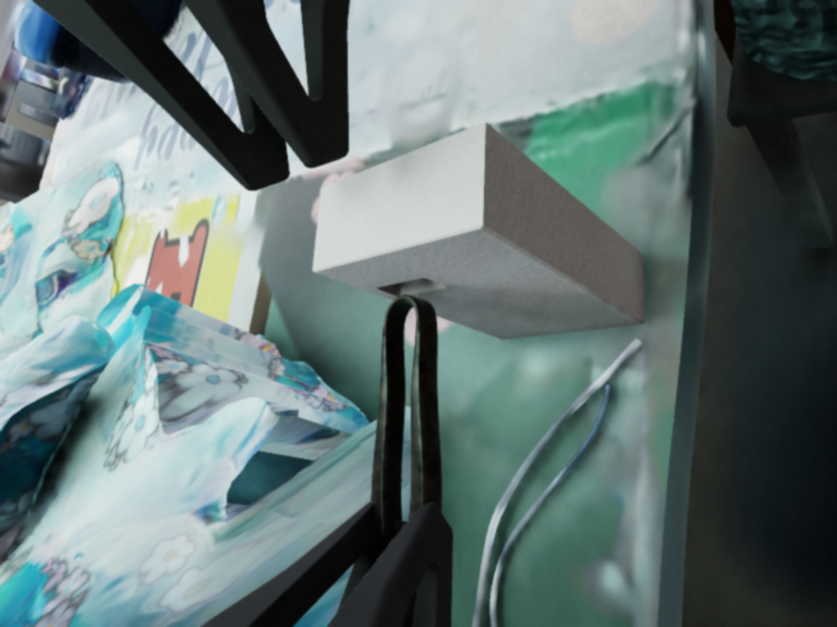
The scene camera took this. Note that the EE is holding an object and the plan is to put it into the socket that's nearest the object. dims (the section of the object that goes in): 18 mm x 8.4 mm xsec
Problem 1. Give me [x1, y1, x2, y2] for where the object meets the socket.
[260, 190, 540, 470]
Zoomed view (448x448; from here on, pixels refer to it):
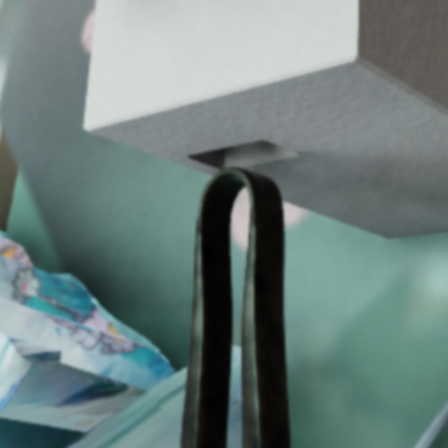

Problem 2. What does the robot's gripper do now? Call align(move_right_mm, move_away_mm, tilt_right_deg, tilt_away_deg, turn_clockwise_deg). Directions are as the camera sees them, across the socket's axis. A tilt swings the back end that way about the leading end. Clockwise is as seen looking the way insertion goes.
align(0.1, -0.2, -2, -2, 4)
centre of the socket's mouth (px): (242, 155)
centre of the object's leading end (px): (240, 170)
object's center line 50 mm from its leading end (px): (234, 426)
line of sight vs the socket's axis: 73°
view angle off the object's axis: 75°
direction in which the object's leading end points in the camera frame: [0.02, -0.97, 0.22]
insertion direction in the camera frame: [0.05, -0.97, 0.25]
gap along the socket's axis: 3.0 mm
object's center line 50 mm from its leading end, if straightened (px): (225, 425)
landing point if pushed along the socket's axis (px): (241, 156)
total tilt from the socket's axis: 3°
